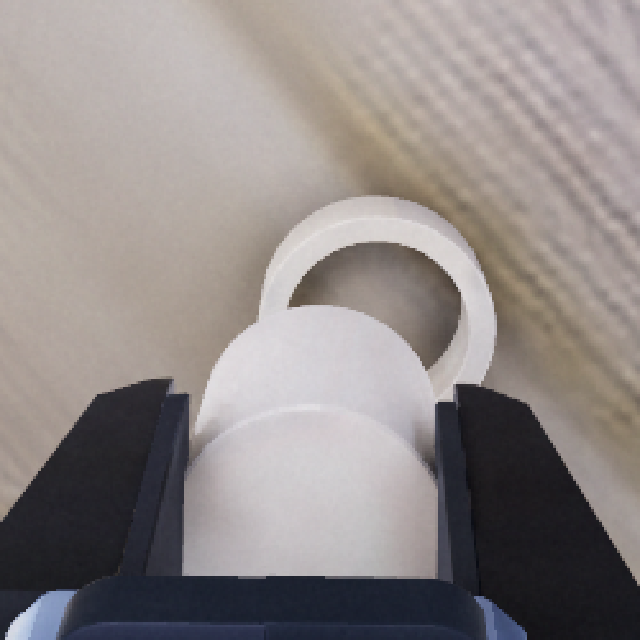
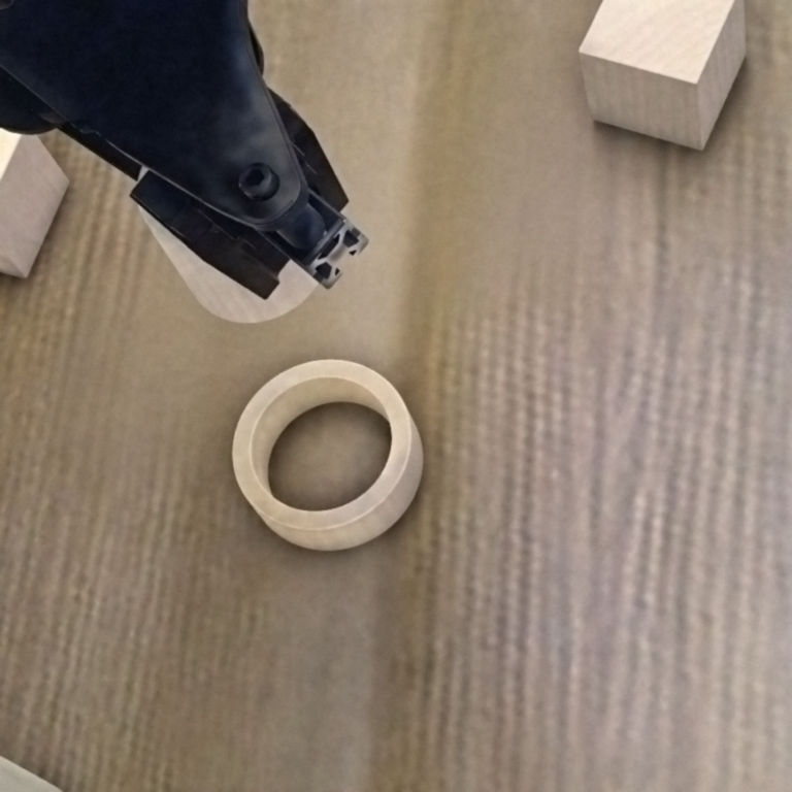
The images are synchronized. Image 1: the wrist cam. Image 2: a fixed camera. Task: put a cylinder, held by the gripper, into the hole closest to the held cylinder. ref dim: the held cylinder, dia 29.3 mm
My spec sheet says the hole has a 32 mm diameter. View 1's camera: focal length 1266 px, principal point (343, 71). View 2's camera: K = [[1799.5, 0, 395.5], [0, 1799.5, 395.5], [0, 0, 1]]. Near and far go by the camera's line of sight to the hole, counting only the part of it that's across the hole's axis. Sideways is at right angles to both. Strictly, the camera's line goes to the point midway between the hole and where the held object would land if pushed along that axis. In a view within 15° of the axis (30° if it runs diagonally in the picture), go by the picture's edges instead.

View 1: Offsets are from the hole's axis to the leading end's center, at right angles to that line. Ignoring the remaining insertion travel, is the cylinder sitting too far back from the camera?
No.
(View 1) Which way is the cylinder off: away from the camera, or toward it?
toward
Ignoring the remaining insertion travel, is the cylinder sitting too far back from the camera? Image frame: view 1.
No.
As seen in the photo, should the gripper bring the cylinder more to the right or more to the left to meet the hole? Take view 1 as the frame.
It should bring it more to the right.
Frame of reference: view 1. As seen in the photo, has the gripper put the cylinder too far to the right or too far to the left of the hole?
It has put it too far to the left.
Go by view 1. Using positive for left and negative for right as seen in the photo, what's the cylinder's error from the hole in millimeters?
+8.8 mm
